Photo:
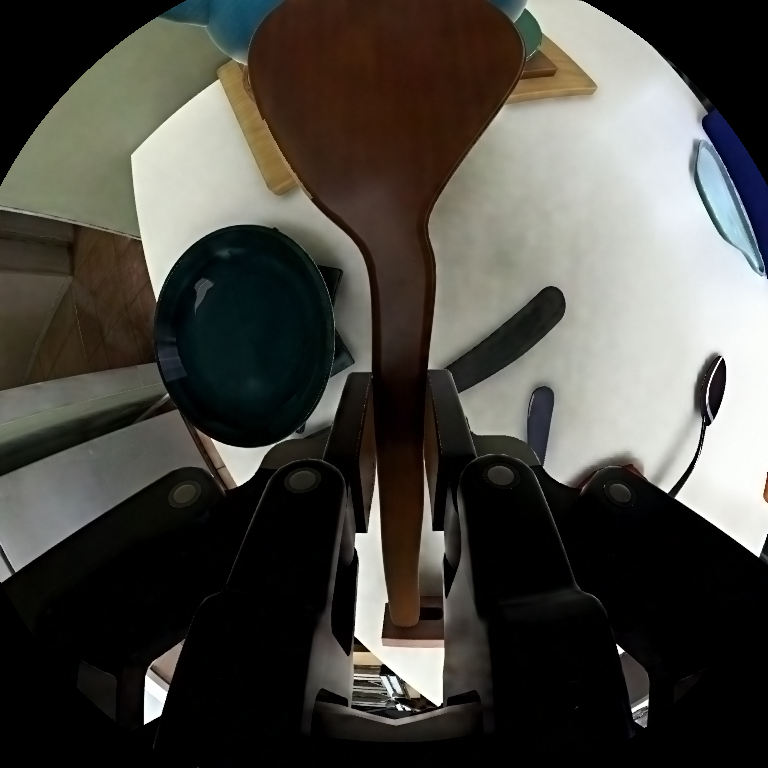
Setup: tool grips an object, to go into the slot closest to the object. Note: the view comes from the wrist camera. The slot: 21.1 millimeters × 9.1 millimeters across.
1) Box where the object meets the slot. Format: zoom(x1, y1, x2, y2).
zoom(320, 560, 440, 680)
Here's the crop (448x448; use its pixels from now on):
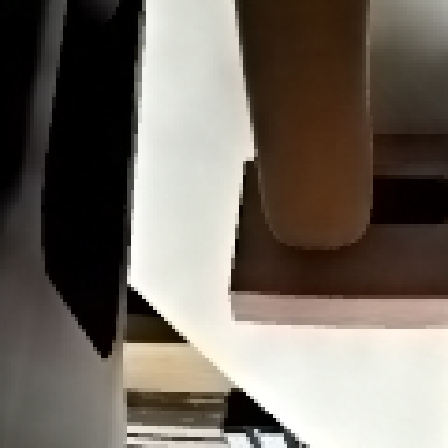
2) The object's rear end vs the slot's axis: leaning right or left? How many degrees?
Left, 0.4°
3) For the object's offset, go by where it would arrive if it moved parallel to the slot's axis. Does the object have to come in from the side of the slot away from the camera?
No
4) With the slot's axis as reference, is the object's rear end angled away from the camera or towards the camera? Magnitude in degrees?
Towards, 0.4°
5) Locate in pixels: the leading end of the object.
[317, 237]
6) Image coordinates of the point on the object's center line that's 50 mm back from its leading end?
[319, 141]
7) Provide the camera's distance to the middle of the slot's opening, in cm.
23.1 cm
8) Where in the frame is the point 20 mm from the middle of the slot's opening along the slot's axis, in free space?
[400, 163]
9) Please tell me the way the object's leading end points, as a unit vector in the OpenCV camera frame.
[0.05, 0.90, 0.43]
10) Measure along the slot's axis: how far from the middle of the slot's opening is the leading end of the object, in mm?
0.4 mm
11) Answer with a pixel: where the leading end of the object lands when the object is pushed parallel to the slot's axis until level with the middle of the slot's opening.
[317, 238]
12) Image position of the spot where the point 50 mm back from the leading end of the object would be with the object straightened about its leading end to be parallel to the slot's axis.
[321, 139]
